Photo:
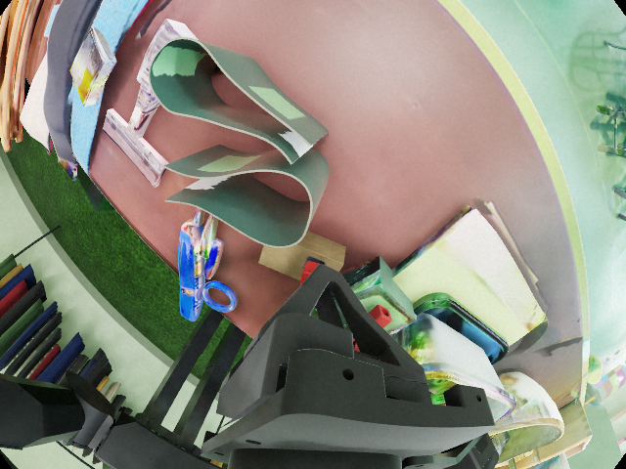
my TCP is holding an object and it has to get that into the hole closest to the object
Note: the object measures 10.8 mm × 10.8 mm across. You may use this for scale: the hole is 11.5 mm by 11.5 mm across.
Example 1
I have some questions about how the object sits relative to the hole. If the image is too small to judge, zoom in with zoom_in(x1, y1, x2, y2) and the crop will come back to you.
zoom_in(260, 200, 360, 300)
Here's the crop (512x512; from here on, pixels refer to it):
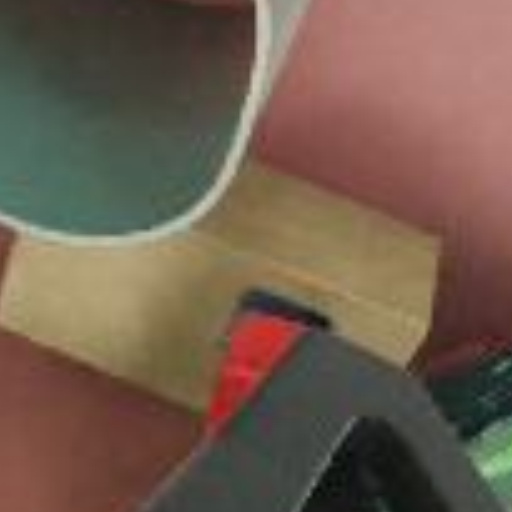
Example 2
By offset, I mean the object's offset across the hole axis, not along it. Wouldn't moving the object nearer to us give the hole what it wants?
No
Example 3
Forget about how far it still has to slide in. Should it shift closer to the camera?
No
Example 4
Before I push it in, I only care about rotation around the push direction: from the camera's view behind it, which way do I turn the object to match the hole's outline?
Clockwise
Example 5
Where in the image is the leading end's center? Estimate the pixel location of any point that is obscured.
[276, 354]
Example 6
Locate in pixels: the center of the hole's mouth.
[277, 340]
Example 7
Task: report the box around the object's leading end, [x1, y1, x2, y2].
[222, 304, 332, 402]
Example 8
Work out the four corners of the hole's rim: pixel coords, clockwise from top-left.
[248, 285], [338, 323], [304, 392], [217, 356]
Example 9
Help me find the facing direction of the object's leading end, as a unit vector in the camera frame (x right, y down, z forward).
[0.17, -0.45, 0.88]
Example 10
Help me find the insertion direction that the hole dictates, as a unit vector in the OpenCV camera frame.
[0.18, -0.46, 0.87]
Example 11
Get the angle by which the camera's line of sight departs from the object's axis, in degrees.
36.0°
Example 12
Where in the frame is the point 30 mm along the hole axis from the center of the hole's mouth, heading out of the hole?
[226, 504]
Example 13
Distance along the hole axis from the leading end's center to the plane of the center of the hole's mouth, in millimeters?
8.0 mm
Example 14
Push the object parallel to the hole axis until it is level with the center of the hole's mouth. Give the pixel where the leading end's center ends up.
[288, 316]
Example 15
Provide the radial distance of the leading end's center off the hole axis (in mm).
3.9 mm
